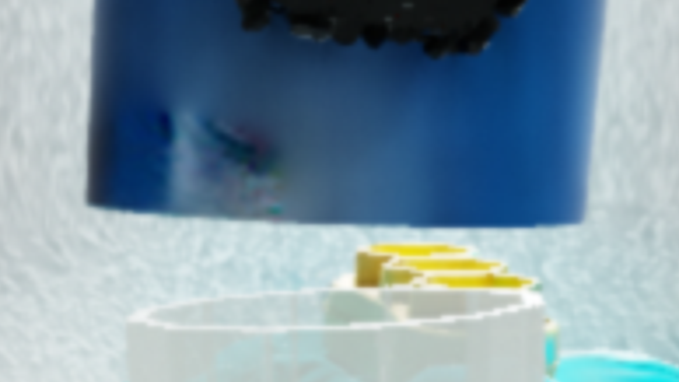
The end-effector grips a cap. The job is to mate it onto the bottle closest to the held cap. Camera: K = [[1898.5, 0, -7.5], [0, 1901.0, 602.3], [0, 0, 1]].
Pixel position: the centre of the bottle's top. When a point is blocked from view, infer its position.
(332, 306)

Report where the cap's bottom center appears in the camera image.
(329, 211)

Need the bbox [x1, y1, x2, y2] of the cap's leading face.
[84, 198, 585, 228]

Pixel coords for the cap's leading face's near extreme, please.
(330, 225)

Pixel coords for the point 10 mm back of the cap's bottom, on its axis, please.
(339, 77)

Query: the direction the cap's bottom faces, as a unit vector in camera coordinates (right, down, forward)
[-0.03, 0.97, 0.25]

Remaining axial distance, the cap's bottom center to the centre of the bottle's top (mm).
7 mm

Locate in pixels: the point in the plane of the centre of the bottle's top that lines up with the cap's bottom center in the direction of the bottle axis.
(331, 305)

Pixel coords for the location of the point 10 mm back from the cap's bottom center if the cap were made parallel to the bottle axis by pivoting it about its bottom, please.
(328, 77)

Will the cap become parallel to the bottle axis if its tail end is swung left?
Yes

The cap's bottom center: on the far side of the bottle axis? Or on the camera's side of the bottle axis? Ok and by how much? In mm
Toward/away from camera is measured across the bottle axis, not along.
Unclear from this view: somewhere between 1 mm to the camera's side and 11 mm to the far side. A closer look or another angle would help.
